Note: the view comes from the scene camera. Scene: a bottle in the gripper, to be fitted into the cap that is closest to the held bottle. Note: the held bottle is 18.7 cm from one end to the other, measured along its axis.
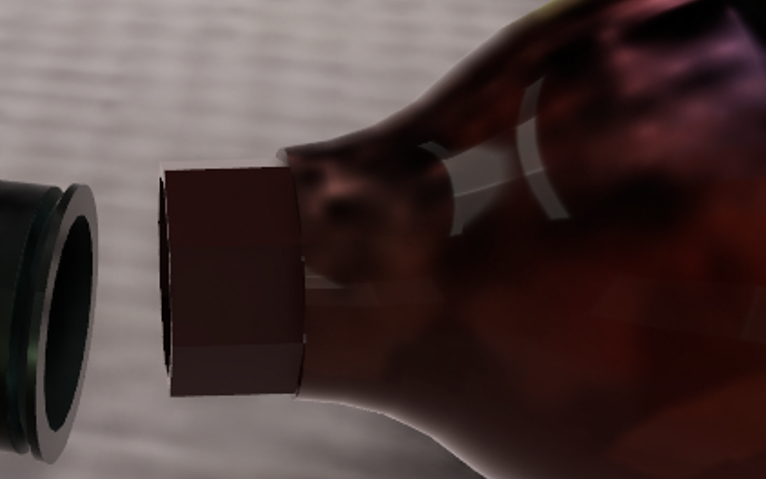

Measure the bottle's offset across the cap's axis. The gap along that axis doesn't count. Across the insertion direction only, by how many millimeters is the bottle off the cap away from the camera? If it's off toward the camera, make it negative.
-6.5 mm
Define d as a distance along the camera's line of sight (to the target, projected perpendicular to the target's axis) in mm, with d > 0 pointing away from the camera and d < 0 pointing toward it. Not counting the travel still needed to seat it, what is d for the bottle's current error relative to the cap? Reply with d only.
-6.5
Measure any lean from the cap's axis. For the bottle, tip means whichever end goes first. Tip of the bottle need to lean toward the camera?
No
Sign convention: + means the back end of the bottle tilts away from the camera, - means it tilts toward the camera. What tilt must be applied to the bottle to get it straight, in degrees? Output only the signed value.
-9
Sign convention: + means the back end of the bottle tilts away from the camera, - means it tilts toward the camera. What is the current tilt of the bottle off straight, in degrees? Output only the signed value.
+9
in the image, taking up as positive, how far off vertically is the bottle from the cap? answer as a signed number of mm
+5.8 mm
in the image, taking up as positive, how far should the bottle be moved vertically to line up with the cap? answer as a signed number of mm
-5.8 mm
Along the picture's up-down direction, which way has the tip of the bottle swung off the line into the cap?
Downward
